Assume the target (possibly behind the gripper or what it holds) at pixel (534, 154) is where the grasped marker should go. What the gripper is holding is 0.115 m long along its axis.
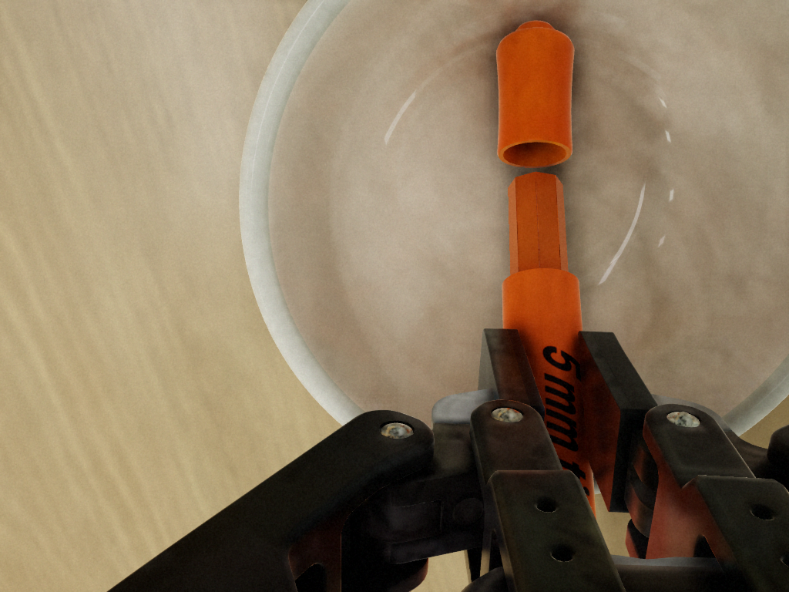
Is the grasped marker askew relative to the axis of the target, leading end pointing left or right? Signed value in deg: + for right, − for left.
-2.5

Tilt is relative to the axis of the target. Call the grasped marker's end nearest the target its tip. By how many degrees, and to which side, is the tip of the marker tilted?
2.5° to the left

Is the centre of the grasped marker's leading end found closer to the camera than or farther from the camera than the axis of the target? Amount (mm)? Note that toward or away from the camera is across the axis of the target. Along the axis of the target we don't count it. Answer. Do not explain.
Farther, 10.0 mm

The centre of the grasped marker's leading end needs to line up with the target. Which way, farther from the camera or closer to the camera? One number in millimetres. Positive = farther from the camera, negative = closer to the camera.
-10.0

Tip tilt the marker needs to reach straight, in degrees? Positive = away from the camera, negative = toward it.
-12.1°

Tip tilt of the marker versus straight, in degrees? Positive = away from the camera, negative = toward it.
+12.1°

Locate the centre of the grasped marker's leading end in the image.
x=535, y=186

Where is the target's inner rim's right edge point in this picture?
x=566, y=153

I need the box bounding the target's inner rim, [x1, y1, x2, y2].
[503, 142, 566, 166]

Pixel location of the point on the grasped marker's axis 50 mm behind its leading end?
x=544, y=378

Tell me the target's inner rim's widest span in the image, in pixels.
63 px

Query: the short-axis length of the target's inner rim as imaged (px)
24 px

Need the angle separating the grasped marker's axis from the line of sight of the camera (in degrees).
57.9°

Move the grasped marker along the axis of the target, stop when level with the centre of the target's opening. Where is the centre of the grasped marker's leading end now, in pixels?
x=535, y=170

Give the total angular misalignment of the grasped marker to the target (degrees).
12.3°
